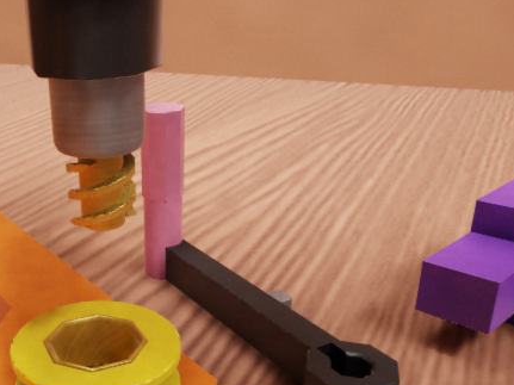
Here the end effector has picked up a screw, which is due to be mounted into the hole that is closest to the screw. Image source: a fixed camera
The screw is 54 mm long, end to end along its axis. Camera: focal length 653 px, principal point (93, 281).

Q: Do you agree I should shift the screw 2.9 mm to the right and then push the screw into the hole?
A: Not yet. That move goes the wrong way. Shift the screw 2.9 mm to the left. Then guide it straight in.
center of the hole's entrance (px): (94, 339)
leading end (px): (103, 223)
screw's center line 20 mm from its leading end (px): (98, 114)
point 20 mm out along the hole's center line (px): (89, 248)
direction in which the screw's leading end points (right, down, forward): [0.05, 0.88, 0.47]
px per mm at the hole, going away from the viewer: 2.7
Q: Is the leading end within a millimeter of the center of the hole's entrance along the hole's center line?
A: no
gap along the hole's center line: 24.4 mm
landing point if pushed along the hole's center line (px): (109, 335)
